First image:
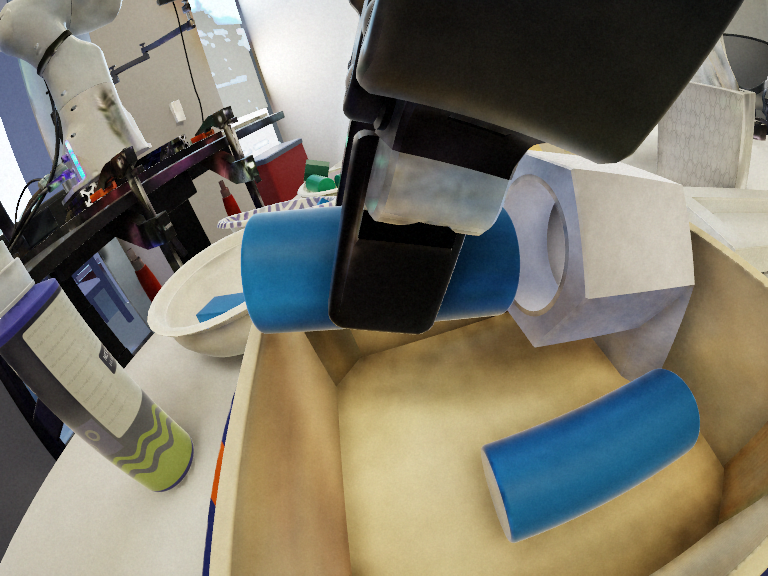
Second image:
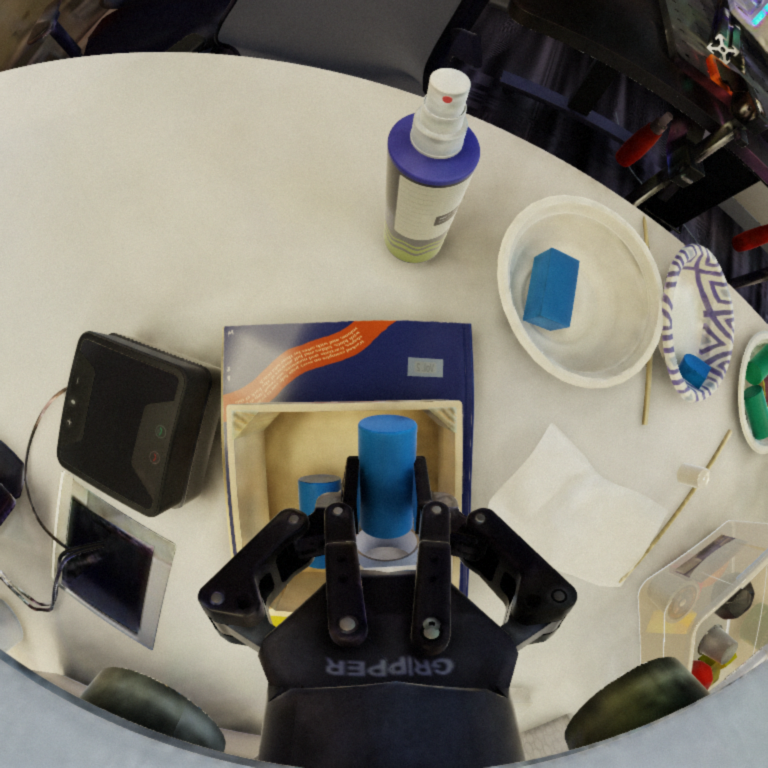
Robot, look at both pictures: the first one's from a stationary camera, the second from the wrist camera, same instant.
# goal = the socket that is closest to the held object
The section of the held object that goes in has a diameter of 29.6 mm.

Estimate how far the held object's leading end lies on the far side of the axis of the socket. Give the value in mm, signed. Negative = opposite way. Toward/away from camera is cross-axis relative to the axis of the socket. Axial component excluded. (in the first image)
+1.9
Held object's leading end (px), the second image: [386, 524]
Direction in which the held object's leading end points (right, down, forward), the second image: [-0.01, 0.97, 0.22]
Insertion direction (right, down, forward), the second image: [0.00, 0.97, 0.23]
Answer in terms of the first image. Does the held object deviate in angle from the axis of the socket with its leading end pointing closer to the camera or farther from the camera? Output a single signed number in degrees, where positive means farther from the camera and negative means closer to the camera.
-1
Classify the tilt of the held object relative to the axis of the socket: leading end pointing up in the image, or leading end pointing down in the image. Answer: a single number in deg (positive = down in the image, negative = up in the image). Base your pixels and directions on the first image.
0
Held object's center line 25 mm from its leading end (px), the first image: [401, 263]
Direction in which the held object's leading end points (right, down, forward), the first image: [0.99, -0.07, 0.08]
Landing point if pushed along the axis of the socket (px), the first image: [524, 256]
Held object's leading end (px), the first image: [495, 258]
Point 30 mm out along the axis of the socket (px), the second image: [385, 494]
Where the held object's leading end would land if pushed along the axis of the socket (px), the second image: [386, 536]
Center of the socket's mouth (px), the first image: [527, 245]
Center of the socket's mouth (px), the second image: [385, 540]
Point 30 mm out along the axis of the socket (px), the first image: [416, 250]
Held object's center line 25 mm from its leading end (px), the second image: [386, 485]
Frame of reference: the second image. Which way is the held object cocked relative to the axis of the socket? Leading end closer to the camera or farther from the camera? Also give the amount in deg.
0°
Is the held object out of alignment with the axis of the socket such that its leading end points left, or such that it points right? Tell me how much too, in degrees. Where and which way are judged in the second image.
1° left
